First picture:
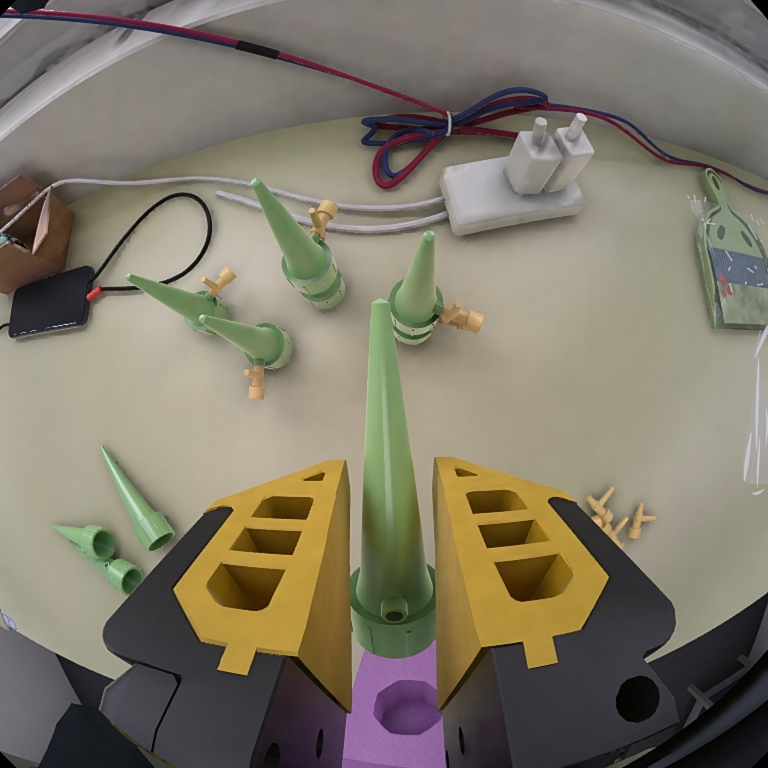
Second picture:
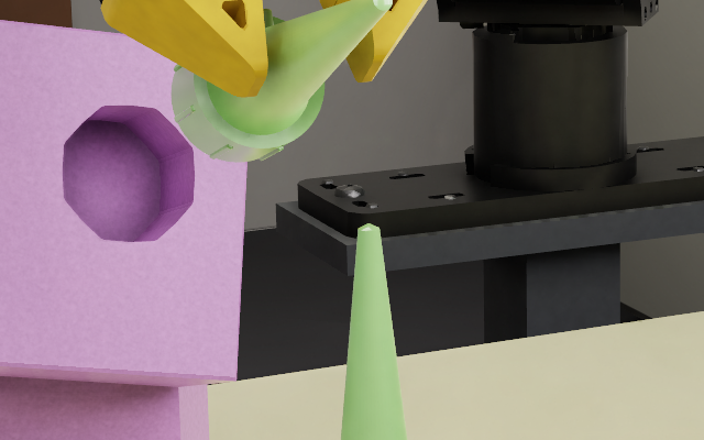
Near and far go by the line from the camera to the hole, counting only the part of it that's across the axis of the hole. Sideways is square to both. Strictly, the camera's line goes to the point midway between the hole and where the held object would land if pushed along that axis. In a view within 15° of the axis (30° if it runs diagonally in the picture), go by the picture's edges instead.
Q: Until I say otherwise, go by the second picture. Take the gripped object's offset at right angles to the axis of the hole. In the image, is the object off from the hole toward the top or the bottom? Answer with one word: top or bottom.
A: top

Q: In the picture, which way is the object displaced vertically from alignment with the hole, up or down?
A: Up

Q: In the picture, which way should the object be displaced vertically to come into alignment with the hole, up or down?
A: Down

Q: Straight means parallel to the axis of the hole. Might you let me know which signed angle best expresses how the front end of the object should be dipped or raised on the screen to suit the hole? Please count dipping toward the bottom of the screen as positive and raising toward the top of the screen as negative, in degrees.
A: -3°

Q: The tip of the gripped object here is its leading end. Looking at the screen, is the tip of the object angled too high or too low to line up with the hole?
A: Too low

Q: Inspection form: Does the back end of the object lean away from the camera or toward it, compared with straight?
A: The back end leans 2° toward the camera.

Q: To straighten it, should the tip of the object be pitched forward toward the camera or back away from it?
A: The tip should be pitched forward toward the camera.
